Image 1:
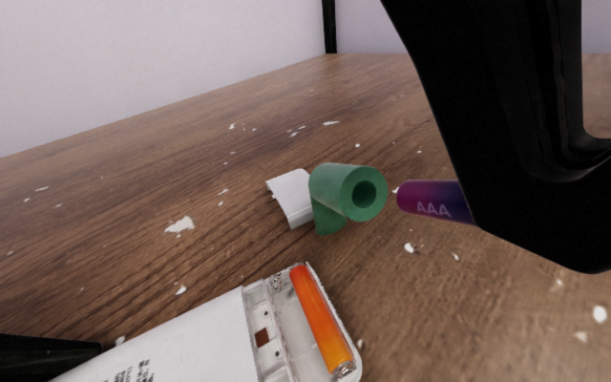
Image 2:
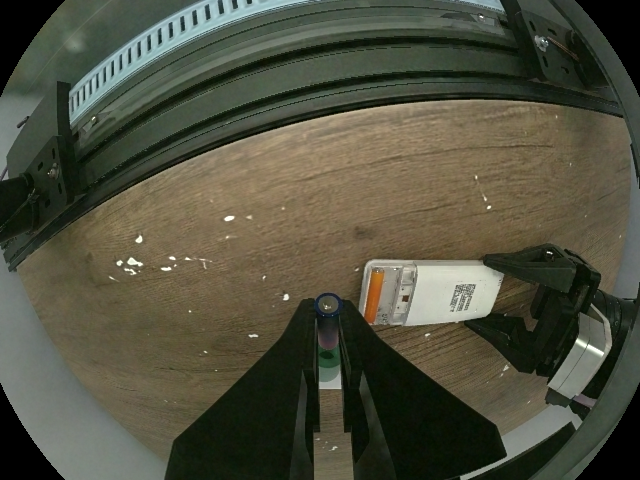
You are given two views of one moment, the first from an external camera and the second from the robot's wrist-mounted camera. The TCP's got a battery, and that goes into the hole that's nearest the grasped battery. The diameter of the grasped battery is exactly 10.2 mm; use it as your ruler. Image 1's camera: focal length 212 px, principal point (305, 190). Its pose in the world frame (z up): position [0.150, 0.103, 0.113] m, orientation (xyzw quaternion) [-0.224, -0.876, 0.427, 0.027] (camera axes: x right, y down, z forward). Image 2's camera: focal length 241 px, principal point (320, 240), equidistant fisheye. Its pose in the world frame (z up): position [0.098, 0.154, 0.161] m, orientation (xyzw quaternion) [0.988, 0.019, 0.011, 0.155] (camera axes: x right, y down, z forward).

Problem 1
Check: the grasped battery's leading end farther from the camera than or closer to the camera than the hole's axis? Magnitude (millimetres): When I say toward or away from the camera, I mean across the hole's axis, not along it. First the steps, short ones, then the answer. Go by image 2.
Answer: Image 2: leading end at (328, 340), hole at (327, 350)
Image 1: leading end at (407, 196), hole at (364, 194)
Let g be the gap along the axis, d the offset away from image 2's camera, and s the offset to the right in image 2
s ≈ -0.5 mm
In image 2 it looks 5.0 mm out along the axis: 0.36 g + 0.93 d = 5.0
In image 1 it looks 12.3 mm out along the axis: 0.58 g + 0.36 d - 0.73 s = 12.3
Solving: g = 22.7 mm, d = -3.4 mm
Answer: 3.4 mm closer
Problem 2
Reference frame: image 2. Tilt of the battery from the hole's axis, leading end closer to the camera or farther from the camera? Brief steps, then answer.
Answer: If it were straight, the battery would be seen about 24° from end-on
It's seen about 18° from end-on
Its back end leans 24 - 18 = 6° closer to the camera, so its leading end points farther from the camera
Answer: Farther
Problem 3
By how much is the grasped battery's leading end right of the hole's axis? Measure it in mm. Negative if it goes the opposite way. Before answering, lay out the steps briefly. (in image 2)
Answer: Leading end at (328, 340), hole at (327, 350)
Gap along the axis ≈ 22.8 mm
Pushed straight in, it lands at (325, 355)
Its miss has a component of 0.8 px left
Scale that way ≈ 1.67 px/mm
Offset = 0.8 / 1.67 = 0.5 mm
Answer: -0.5
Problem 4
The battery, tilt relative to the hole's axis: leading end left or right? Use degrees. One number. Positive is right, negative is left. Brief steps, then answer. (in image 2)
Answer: Leading end at (328, 340)
30 mm back along its center line: (328, 318)
If it were straight, that would be at (333, 312)
The difference has a component of 4.1 px left
At about 2.43 px/mm, that's 4.1 / 2.43 = 1.7 mm
Its back end leans asin(1.7 / 30) = 3° that way, so its leading end points right
Answer: +3
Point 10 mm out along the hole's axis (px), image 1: (380, 199)
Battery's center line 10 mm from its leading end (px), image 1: (438, 199)
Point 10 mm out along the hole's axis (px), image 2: (328, 344)
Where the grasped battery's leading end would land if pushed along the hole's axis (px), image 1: (364, 186)
